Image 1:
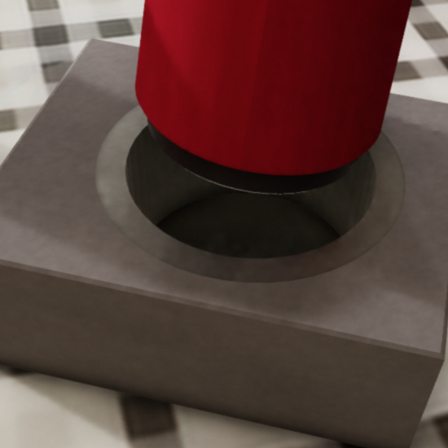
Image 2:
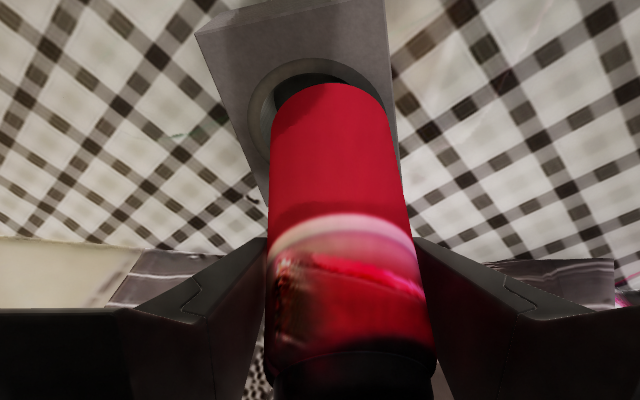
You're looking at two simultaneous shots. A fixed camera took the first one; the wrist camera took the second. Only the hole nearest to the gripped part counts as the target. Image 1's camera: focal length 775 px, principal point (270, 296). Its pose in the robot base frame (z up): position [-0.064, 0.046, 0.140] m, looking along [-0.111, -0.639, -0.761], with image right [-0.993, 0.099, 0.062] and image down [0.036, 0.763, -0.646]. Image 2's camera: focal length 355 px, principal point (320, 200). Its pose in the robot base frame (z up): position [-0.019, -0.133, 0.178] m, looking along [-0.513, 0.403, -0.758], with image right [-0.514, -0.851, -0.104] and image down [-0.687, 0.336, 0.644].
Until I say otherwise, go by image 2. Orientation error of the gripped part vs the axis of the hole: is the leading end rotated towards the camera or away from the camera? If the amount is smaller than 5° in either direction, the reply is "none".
none

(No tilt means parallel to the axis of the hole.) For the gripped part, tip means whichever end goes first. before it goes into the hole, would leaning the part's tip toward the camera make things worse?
yes
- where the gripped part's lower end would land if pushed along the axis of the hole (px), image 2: (330, 124)
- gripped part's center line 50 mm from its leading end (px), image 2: (336, 209)
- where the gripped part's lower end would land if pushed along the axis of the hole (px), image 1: (254, 146)
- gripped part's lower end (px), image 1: (254, 131)
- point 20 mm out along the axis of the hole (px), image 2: (310, 153)

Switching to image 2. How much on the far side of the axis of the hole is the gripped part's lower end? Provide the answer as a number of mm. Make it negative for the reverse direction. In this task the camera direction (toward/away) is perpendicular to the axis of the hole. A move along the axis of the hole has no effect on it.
-3.7
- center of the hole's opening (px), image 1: (252, 167)
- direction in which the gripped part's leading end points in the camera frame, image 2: [-0.03, -0.69, 0.73]
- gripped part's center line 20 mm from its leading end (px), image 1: (270, 42)
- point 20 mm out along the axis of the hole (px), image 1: (256, 84)
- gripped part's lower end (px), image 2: (329, 129)
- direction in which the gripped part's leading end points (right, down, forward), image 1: [-0.16, 0.71, 0.69]

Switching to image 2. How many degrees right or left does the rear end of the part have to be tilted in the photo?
8° left.

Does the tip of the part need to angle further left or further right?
Further right
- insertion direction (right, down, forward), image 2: [0.10, -0.64, 0.76]
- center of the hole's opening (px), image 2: (316, 129)
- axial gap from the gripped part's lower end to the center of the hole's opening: 3.9 mm
